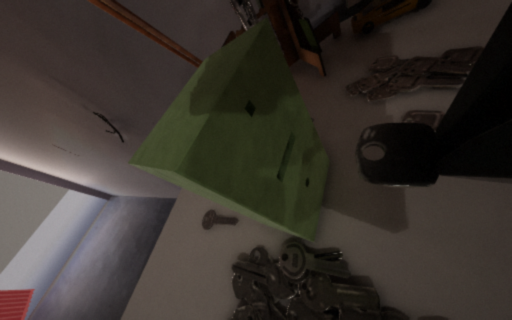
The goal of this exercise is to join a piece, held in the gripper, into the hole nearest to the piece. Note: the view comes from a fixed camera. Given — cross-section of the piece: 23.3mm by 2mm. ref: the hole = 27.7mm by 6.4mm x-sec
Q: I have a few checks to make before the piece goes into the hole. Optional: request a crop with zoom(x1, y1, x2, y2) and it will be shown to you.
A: zoom(202, 0, 512, 310)
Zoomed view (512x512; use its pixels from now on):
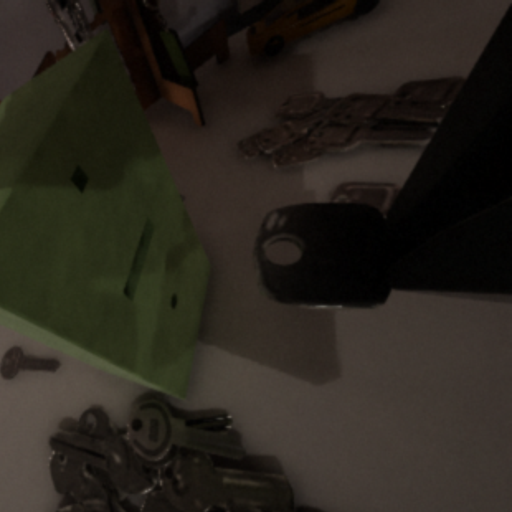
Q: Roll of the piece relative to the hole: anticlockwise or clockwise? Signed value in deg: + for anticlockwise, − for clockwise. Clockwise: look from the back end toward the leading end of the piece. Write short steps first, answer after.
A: Across its leading end, its midline runs from [250, 286] to [255, 220]
Matched to the hole, that would run from [250, 283] to [255, 223]
So it's rolled about 9° anticlockwise
Answer: +9
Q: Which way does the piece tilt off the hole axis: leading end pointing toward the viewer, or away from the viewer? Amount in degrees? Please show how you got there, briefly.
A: If it were straight, the piece would be seen about 83° from end-on
It's seen about 88° from end-on
Its back end leans 88 - 83 = 5° away from the viewer, so its leading end points toward the viewer
Answer: toward, 5°
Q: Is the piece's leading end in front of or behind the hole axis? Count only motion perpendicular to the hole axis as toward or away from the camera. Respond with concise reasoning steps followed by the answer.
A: Leading end at [253, 251], hole at [140, 257]
Gap along the axis ≈ 30.4 mm
Pushed straight in, it lands at [136, 251]
Its miss has a component of 4.4 px toward the viewer
Scale that way ≈ 1.58 px/mm
Offset = 4.4 / 1.58 = 2.8 mm
Answer: in front
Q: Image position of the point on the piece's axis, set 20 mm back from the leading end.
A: [380, 254]
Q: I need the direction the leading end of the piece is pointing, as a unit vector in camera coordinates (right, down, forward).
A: [-0.83, -0.05, 0.56]
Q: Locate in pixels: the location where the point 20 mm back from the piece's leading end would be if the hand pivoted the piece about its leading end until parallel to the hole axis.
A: [383, 251]
